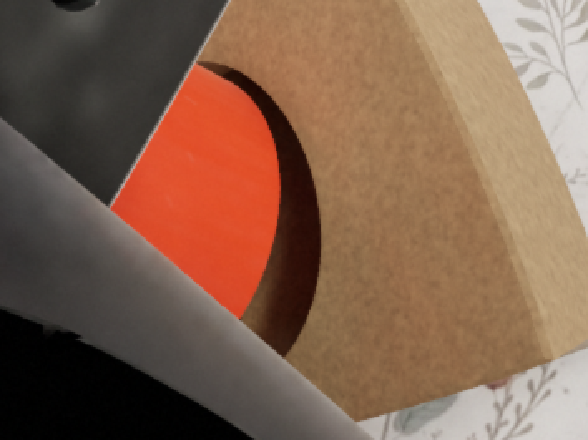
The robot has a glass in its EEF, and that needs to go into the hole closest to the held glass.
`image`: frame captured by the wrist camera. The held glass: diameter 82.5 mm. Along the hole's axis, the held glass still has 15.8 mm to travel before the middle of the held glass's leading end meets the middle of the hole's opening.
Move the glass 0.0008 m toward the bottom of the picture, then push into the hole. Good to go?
Not yet. Swing the glass's tail end 22° toward the bottom of the picture and 7° away from the viewer, pivoting on its leading end. Then make that move, and push it straight in.
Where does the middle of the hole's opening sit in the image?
(197, 227)
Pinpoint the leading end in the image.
(148, 229)
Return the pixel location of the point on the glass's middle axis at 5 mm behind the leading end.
(133, 224)
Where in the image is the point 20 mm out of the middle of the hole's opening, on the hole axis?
(134, 234)
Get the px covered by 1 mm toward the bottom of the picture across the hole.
3.9
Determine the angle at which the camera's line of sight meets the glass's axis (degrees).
51°
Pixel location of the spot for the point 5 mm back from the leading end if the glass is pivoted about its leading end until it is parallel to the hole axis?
(131, 231)
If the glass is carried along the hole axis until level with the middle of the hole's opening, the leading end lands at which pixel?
(197, 224)
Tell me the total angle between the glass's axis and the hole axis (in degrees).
23°
